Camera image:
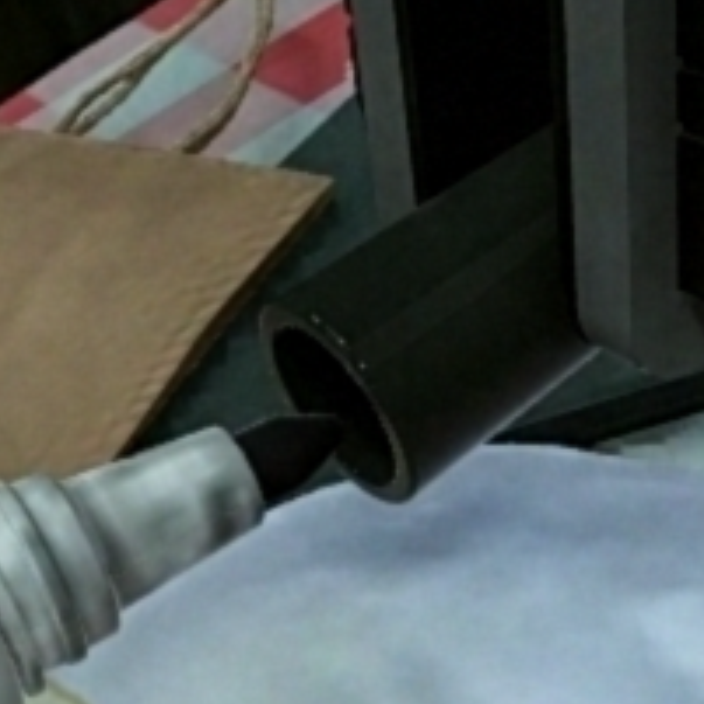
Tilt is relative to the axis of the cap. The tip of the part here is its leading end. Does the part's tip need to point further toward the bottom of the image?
No

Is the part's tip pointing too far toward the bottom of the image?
Yes

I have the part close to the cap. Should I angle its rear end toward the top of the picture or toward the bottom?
Bottom

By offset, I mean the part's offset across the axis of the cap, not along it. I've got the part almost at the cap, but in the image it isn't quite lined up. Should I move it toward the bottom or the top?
top

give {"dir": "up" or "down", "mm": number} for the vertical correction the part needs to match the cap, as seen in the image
{"dir": "up", "mm": 1.3}

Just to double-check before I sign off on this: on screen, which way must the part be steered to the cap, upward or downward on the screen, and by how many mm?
Upward, 1.3 mm

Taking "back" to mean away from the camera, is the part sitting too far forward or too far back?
too far forward

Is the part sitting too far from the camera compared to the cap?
No

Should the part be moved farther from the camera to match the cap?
Yes
